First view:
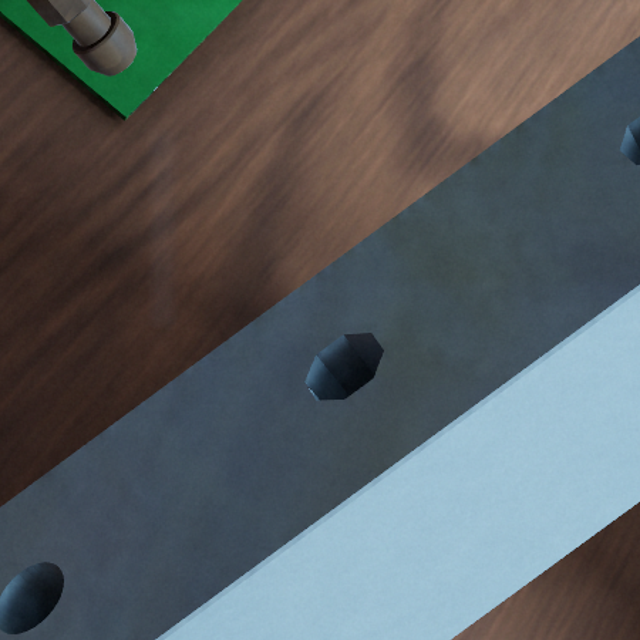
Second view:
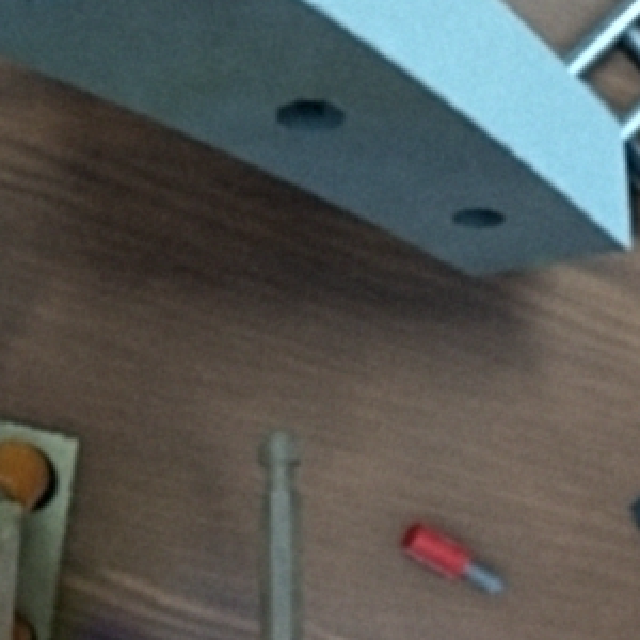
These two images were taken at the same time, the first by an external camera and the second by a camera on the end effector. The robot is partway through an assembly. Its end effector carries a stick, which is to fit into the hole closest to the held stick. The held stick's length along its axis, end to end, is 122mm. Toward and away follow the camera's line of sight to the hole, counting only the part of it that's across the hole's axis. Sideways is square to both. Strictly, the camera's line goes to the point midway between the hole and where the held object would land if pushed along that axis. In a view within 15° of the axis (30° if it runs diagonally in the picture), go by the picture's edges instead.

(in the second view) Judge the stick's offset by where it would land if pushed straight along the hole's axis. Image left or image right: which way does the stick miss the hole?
Image left
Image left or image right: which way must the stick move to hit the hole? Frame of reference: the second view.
Image right
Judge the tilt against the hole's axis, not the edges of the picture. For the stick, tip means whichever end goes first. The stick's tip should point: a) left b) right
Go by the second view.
b
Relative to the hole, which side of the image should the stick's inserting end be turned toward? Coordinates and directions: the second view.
Right
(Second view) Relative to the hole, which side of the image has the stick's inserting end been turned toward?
Left
